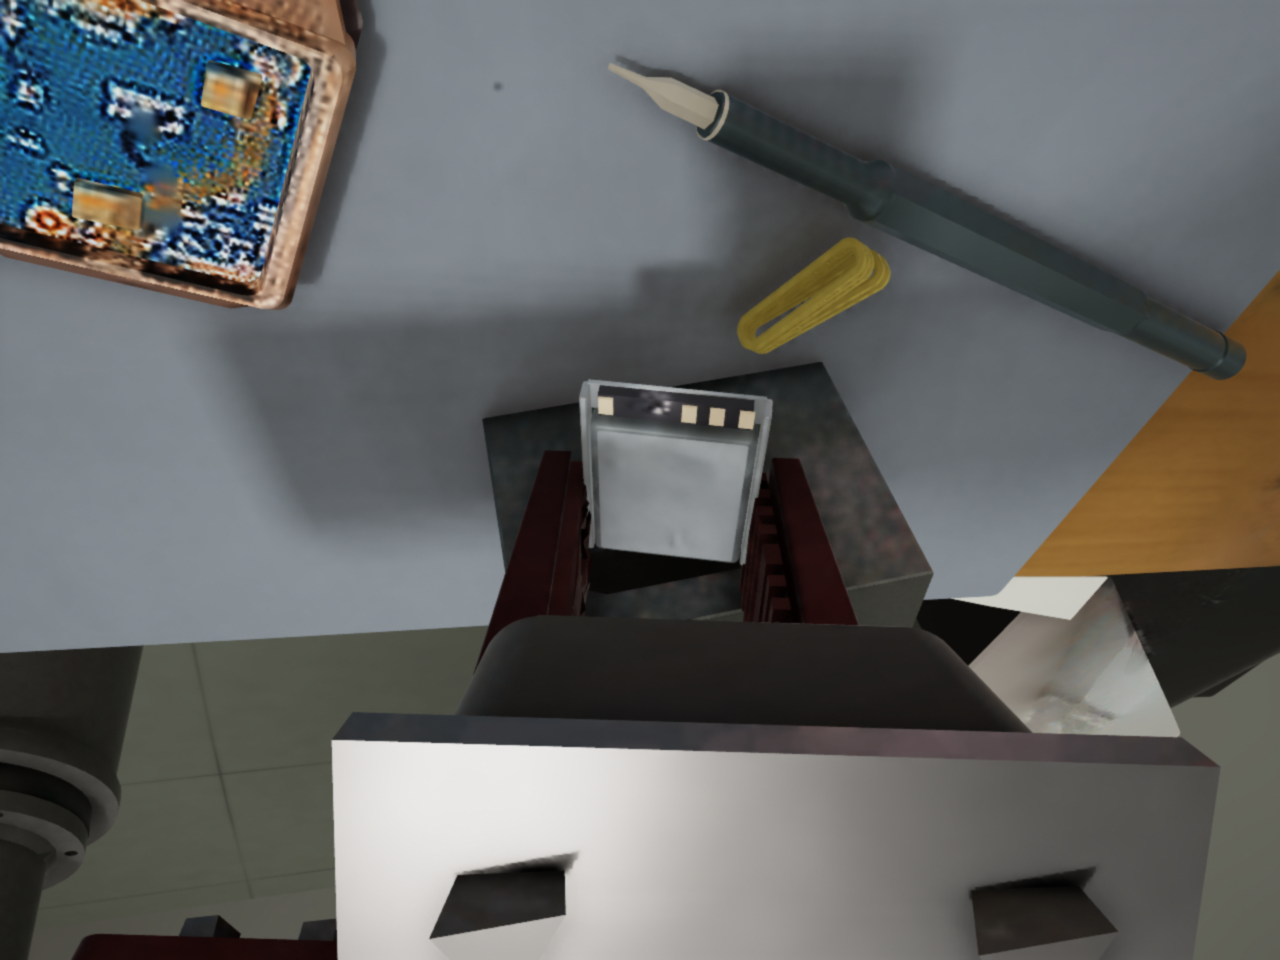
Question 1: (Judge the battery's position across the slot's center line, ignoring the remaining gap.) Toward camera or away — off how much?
3.8 mm toward the camera.
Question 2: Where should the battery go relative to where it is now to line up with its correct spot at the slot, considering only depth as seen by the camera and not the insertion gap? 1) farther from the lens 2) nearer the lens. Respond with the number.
1
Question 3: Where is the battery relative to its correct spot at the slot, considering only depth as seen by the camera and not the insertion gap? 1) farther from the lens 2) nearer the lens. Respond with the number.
2
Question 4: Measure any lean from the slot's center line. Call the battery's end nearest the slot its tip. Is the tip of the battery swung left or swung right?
It's swung left.
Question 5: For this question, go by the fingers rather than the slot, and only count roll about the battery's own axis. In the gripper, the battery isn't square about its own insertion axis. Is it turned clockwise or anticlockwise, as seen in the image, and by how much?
clockwise, 6°
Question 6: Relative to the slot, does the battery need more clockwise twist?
No.
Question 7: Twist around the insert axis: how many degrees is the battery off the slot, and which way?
20°, clockwise
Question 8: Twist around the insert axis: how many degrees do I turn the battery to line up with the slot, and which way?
20°, counterclockwise
